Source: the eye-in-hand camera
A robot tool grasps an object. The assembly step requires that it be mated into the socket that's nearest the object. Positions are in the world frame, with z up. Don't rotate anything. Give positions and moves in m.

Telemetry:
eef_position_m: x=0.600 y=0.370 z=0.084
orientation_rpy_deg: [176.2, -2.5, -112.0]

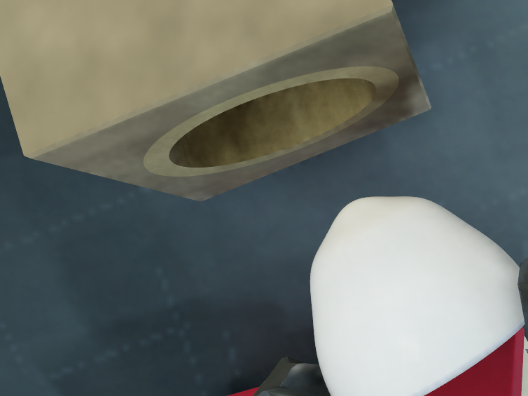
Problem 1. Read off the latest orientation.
[176.2, -2.5, -112.0]
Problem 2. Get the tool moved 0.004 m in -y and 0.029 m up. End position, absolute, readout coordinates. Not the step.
x=0.600 y=0.366 z=0.113
